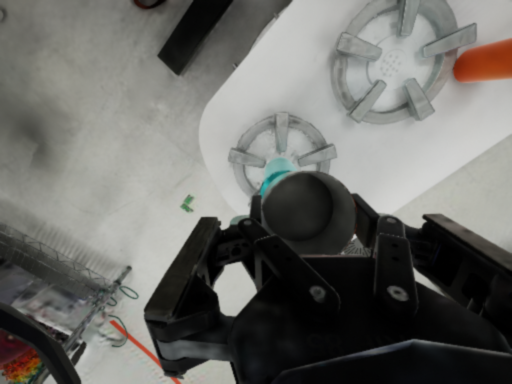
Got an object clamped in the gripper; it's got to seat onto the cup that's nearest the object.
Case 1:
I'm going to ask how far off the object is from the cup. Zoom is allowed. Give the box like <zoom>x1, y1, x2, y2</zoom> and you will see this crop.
<zoom>230, 140, 380, 290</zoom>
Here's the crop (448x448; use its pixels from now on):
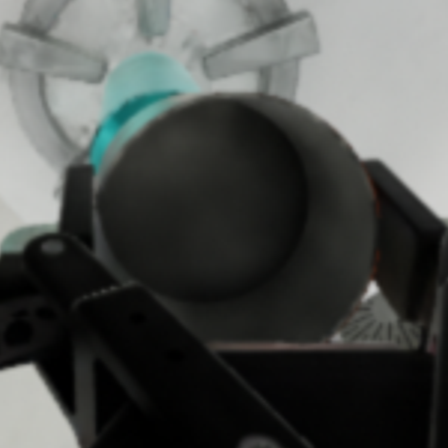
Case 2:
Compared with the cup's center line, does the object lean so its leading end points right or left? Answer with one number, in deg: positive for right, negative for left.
-5
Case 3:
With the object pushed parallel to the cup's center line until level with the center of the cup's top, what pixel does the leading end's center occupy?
(193,179)
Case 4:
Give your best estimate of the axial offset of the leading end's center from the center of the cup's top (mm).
12.7 mm
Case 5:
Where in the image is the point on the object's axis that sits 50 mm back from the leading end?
(229,231)
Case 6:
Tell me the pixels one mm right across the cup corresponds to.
3.1
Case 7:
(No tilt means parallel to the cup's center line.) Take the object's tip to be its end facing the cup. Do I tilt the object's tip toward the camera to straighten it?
Yes.
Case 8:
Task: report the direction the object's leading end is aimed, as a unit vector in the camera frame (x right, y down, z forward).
[0.04, -0.10, 0.99]
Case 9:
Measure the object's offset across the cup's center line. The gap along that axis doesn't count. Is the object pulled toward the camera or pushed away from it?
pushed
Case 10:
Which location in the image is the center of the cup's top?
(163,161)
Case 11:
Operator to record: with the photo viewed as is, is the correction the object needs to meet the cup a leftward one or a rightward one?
Leftward
